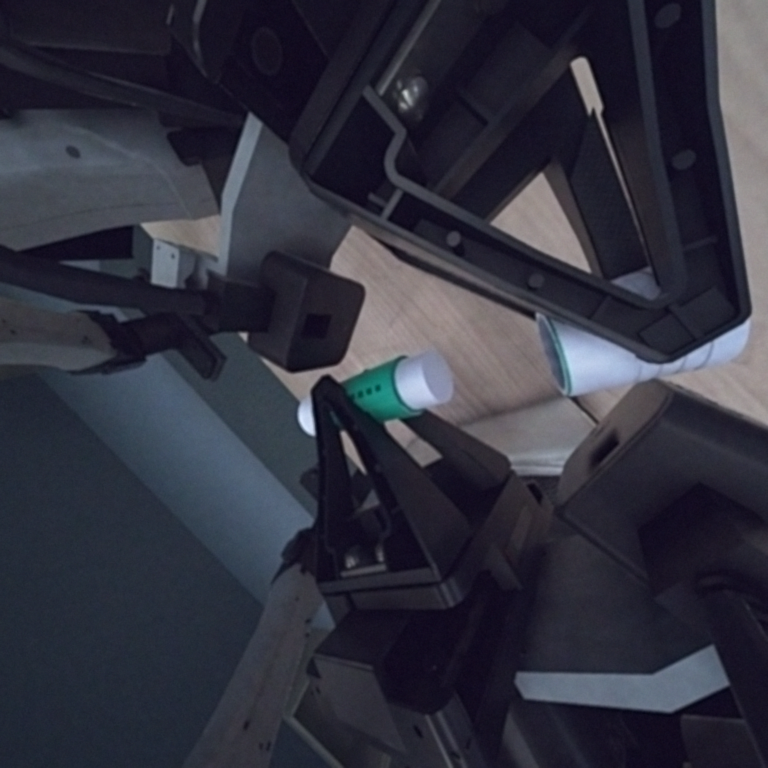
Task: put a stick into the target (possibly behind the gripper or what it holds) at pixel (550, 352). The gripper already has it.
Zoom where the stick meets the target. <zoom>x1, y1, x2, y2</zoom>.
<zoom>310, 150, 640, 480</zoom>
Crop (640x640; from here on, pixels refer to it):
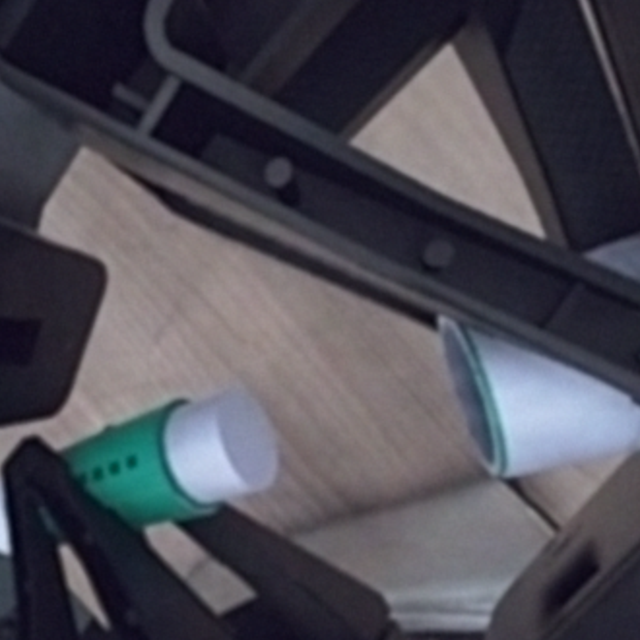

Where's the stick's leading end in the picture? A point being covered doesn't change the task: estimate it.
(249, 436)

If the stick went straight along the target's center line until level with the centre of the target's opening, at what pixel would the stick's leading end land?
(451, 375)

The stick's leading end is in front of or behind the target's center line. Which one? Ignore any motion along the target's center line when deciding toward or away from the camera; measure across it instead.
Behind

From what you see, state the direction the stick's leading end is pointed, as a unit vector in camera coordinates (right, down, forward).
[0.72, -0.26, -0.65]

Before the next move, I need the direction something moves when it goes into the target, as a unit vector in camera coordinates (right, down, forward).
[0.86, -0.27, -0.44]

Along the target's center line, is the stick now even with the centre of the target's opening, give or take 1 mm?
No

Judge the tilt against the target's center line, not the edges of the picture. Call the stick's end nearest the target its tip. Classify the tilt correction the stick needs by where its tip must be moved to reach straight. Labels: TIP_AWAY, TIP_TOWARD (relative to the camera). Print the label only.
TIP_AWAY

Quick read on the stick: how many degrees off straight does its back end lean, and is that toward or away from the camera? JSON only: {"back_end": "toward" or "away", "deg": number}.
{"back_end": "away", "deg": 15}

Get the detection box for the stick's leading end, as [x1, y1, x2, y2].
[217, 386, 277, 488]

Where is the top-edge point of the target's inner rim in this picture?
(443, 319)

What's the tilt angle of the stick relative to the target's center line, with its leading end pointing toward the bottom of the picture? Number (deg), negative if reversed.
-1

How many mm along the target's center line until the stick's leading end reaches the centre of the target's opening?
33.2 mm

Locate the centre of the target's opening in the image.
(466, 392)

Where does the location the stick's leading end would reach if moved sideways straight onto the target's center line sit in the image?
(240, 456)
